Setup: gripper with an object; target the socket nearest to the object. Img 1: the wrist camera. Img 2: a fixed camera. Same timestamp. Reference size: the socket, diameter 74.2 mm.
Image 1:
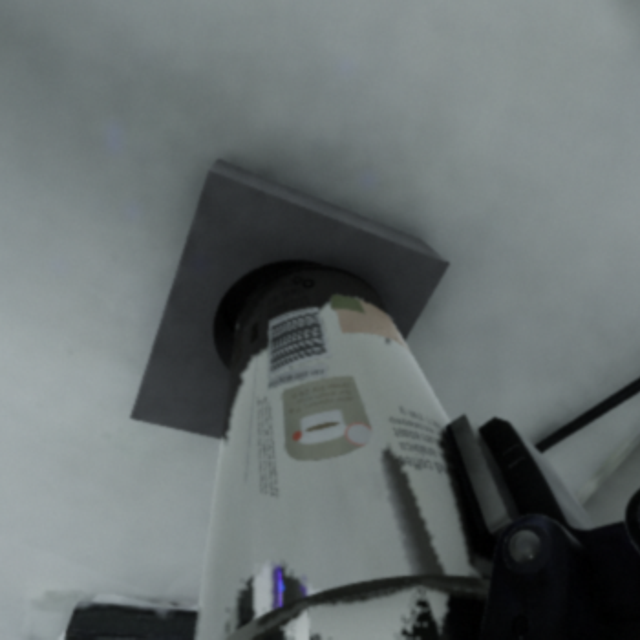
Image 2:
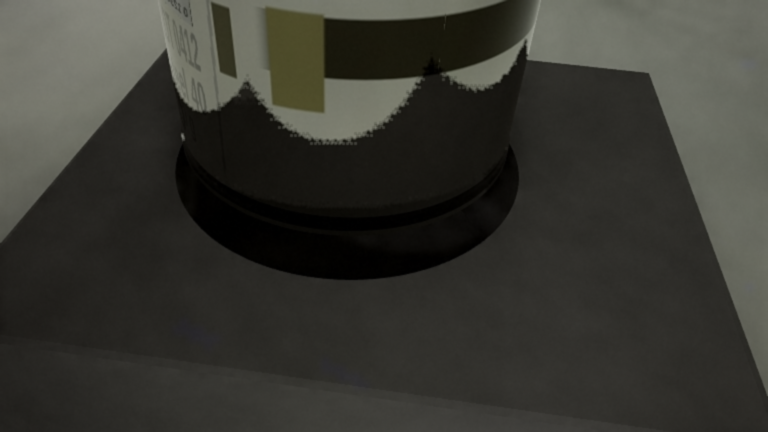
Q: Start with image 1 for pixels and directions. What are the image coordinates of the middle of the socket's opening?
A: (292, 332)

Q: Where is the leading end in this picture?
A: (312, 336)

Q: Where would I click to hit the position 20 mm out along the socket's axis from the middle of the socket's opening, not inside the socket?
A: (295, 357)

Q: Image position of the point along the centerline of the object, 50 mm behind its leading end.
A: (327, 412)

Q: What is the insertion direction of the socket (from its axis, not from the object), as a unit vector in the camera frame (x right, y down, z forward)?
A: [-0.09, -0.40, 0.91]

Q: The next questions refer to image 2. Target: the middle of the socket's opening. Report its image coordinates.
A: (350, 155)

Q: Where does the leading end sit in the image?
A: (348, 124)

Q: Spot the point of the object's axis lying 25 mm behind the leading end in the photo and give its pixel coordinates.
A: (350, 22)

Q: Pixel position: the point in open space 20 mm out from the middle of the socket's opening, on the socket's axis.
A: (351, 74)

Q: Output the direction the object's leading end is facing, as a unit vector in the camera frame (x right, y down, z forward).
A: [-0.06, 0.74, 0.67]

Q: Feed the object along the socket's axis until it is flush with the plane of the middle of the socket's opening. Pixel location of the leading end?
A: (348, 130)

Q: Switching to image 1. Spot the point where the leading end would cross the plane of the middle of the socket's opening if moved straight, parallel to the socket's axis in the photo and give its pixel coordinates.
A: (312, 334)

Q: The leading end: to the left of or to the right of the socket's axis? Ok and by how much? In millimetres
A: right, 9.3 mm

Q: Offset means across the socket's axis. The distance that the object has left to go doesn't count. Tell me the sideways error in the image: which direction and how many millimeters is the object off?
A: Right, 9.3 mm

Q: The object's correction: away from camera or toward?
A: Toward the camera.

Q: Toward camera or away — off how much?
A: 3.1 mm away from the camera.

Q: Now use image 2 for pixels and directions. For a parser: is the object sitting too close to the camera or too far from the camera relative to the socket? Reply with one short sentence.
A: It is too far from the camera.

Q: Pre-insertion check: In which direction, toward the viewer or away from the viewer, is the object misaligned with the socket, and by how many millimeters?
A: Away from the viewer, 9.7 mm

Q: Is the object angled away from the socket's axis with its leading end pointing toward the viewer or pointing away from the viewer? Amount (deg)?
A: away, 1°
